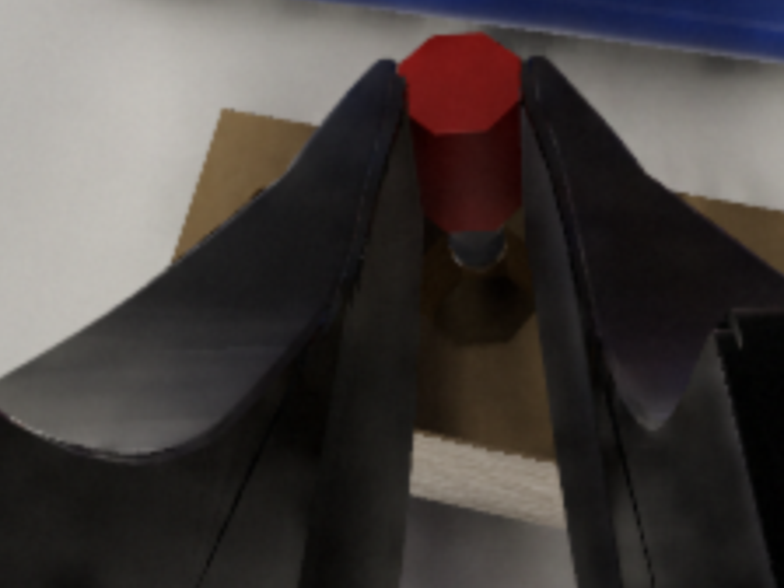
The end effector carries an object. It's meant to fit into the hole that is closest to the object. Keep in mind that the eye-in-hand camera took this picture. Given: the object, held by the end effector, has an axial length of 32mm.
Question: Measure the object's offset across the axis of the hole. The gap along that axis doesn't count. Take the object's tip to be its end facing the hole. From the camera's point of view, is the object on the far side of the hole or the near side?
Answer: The far side
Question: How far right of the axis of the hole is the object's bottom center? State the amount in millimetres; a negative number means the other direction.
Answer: 0.4
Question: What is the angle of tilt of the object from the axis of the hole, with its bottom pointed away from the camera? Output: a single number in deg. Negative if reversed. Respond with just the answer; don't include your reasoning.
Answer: -13
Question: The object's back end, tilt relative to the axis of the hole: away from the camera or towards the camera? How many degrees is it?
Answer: 13 degrees away
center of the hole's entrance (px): (479,282)
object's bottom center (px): (480,263)
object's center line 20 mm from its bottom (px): (467,153)
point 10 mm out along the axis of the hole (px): (474,251)
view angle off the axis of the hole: 18 degrees
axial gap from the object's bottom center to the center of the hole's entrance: 0.8 mm
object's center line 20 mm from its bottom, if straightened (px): (469,196)
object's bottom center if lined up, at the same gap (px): (479,280)
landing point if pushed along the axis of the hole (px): (480,265)
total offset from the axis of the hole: 1.8 mm
